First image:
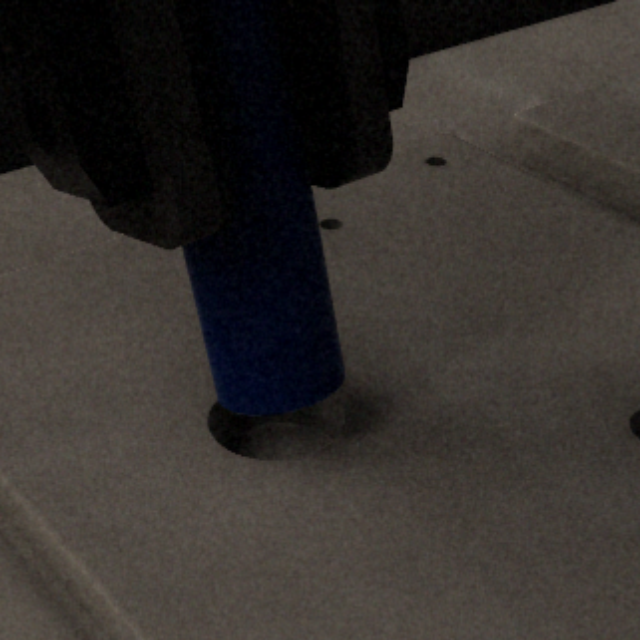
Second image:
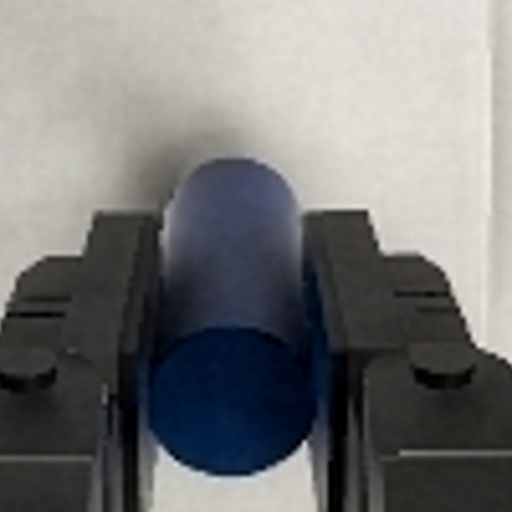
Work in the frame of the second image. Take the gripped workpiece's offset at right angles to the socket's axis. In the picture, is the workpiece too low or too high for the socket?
It's too high in the picture.

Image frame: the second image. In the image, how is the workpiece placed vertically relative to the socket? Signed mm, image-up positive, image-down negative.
+2 mm

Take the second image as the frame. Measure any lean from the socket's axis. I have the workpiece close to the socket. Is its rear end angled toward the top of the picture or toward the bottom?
Bottom
